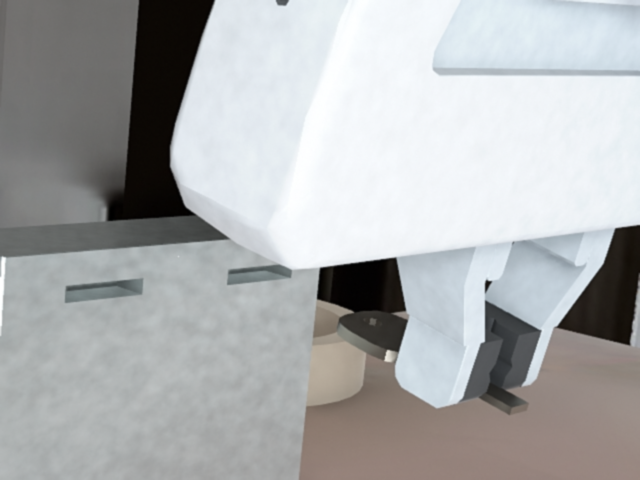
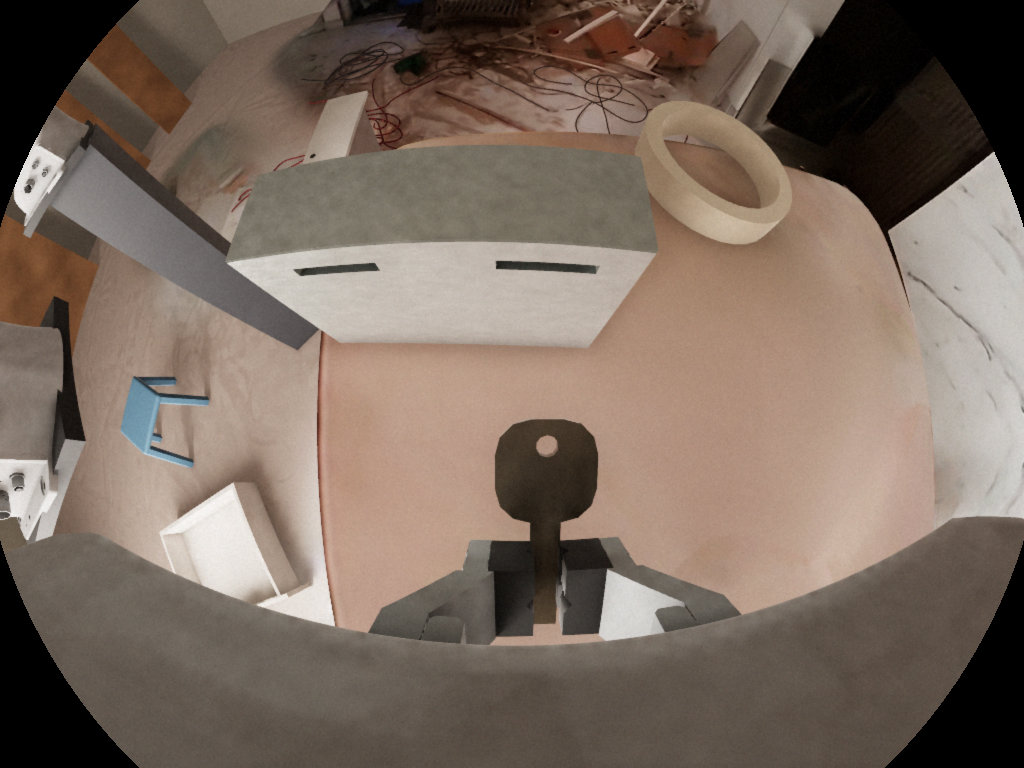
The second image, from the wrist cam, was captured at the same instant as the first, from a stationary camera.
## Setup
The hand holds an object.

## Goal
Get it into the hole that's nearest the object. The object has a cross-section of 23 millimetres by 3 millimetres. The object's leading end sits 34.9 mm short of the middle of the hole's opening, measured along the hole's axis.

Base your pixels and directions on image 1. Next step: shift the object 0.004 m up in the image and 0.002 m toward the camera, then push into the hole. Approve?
No. Swing the object's rear end 10° up in the image and 5° toward the camera, pivoting on its leading end. Then make that move, and guide it straight in.

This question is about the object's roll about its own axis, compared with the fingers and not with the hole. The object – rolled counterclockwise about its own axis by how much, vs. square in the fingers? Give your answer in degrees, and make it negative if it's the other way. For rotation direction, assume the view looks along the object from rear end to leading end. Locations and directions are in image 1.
0

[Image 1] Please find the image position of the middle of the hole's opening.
x=260, y=274

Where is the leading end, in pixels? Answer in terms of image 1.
x=354, y=317

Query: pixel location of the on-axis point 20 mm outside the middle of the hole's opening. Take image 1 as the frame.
x=313, y=289

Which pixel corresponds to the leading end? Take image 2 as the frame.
x=546, y=418

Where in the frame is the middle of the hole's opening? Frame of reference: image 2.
x=547, y=266

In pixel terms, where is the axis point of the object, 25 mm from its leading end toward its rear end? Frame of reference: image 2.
x=545, y=524

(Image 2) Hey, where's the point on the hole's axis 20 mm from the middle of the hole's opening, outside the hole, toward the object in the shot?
x=547, y=348

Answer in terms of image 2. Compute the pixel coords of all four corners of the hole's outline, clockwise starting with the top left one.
x=495, y=260, x=599, y=265, x=596, y=274, x=495, y=269

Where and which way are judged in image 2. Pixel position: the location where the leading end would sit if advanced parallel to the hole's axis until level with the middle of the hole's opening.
x=548, y=275

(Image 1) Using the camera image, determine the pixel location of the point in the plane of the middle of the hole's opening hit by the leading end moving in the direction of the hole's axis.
x=260, y=289

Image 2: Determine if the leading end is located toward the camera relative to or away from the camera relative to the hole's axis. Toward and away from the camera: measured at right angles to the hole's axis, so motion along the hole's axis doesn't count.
away
